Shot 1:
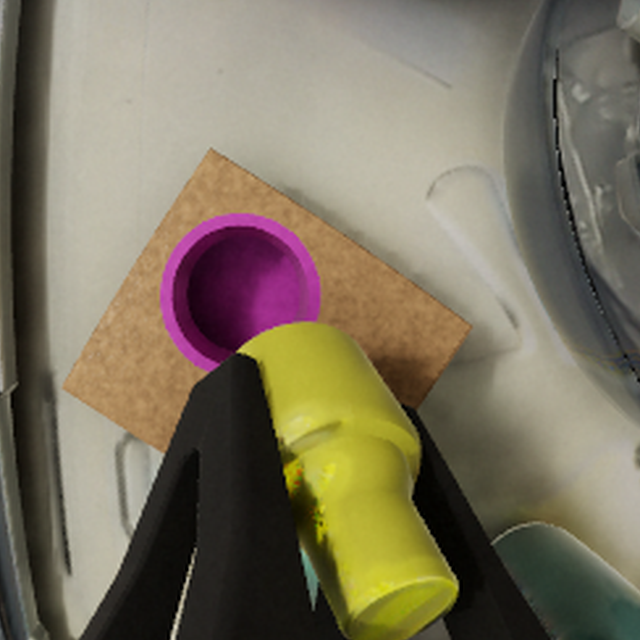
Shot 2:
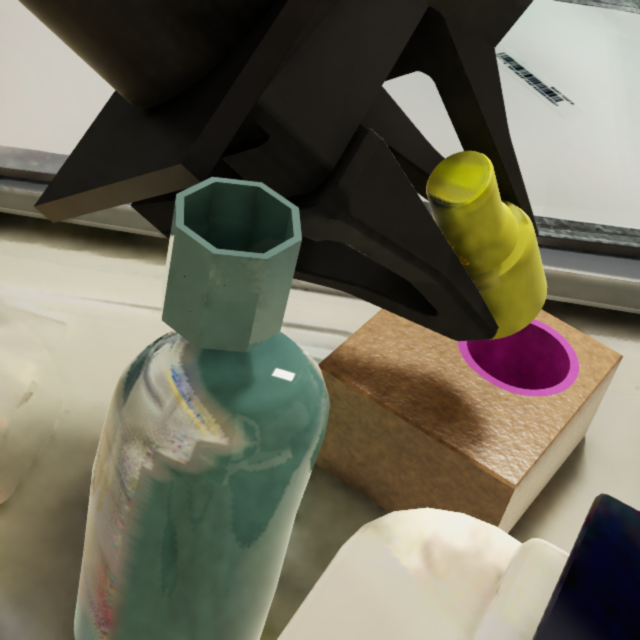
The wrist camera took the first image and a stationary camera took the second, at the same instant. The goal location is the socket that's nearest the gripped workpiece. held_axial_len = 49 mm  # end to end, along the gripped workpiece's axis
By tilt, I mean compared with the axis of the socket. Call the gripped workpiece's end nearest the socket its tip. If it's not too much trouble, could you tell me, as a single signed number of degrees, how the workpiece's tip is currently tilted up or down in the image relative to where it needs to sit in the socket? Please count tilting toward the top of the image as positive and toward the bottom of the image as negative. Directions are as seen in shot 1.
+26°
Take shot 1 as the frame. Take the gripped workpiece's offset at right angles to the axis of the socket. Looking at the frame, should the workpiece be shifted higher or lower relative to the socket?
Higher
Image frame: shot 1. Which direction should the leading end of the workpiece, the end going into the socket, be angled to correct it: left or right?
right
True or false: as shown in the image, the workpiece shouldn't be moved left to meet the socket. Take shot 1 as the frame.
False
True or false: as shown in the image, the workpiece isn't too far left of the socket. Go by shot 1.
True
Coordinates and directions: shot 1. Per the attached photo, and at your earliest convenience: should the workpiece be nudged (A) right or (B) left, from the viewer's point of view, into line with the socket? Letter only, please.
B
